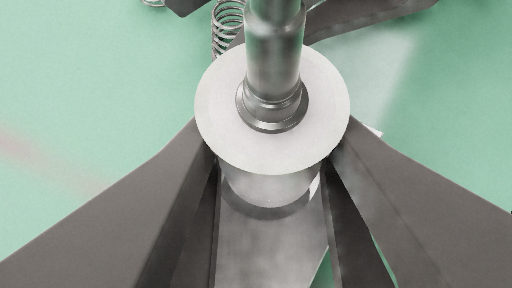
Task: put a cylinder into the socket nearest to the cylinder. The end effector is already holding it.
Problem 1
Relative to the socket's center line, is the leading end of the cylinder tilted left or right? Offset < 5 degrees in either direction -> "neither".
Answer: neither

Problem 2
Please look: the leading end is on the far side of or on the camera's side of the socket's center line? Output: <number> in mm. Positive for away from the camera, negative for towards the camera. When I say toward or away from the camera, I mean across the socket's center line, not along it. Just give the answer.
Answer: 0.1

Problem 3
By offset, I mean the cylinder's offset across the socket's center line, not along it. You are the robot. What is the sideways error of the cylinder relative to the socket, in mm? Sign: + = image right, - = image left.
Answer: +0.7 mm

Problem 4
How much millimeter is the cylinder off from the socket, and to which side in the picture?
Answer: 0.7 mm to the right

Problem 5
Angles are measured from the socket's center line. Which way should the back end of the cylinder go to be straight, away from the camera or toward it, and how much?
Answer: Toward the camera, 4 degrees.

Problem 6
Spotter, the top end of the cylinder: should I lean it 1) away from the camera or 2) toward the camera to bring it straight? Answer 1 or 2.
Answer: 2

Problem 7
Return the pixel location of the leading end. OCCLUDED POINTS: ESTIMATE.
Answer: (269, 163)

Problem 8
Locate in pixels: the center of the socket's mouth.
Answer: (266, 167)

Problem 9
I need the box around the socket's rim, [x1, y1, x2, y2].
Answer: [213, 117, 320, 220]

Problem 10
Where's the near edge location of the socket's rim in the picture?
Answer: (263, 220)

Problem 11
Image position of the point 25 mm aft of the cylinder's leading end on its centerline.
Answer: (271, 119)

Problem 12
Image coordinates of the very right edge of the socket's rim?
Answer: (320, 170)

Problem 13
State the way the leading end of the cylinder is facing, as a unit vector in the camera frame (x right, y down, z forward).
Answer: [0.02, 0.41, 0.91]

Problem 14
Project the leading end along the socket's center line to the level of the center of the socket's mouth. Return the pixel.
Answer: (269, 166)
